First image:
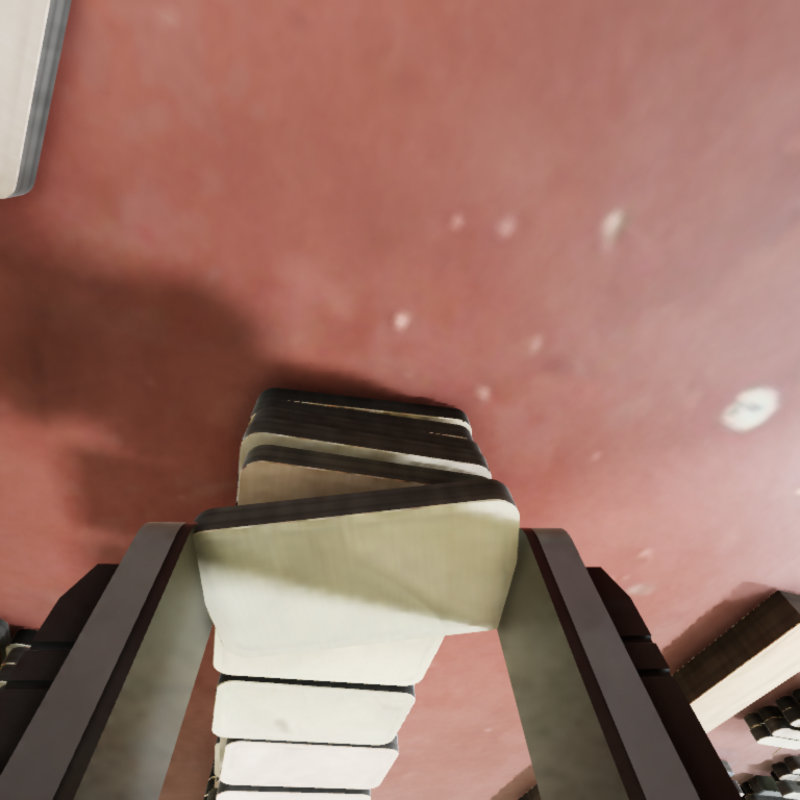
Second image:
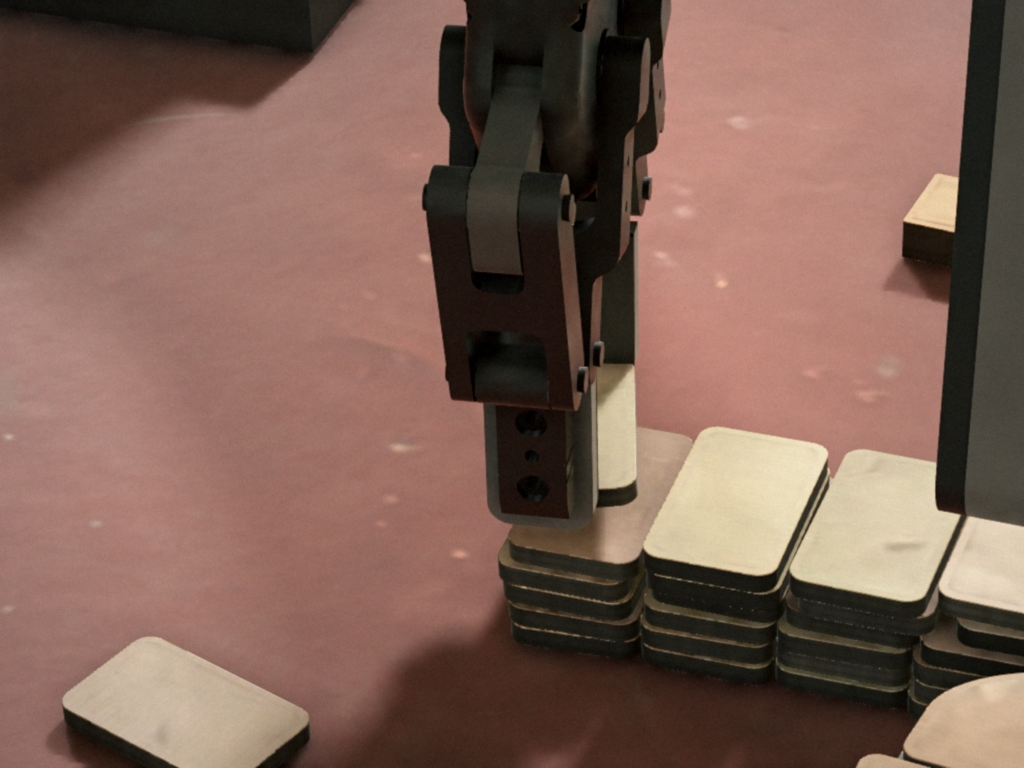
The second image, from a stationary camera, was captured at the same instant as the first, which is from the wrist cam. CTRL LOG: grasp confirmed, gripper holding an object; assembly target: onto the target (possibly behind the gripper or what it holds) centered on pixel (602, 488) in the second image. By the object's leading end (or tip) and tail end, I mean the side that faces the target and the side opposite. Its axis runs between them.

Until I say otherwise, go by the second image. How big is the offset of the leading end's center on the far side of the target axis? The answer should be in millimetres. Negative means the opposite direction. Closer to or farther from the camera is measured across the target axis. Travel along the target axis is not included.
1
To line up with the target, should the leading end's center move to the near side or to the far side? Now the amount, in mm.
1 mm to the near side
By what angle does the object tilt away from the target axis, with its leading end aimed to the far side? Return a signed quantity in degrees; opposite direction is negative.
-1
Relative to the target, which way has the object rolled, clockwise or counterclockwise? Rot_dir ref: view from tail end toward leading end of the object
counterclockwise
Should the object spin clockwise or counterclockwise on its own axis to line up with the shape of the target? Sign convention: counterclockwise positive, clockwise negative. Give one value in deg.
-18
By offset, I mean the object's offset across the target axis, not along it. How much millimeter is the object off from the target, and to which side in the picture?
7 mm to the left
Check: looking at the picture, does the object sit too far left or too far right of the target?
Too far left
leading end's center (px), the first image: (361, 561)
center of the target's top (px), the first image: (364, 533)
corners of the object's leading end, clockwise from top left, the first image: (186, 510), (511, 474), (505, 603), (236, 633)
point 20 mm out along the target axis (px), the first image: (363, 635)
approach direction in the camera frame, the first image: [-0.06, -0.53, 0.85]
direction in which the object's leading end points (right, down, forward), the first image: [-0.07, -0.47, 0.88]
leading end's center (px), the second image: (569, 443)
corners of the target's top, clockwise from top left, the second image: (572, 414), (699, 436), (633, 567), (501, 543)
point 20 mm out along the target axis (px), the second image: (600, 412)
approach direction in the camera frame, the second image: [0.03, 0.82, 0.57]
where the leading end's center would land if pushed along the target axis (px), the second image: (570, 487)
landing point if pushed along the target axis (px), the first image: (362, 508)
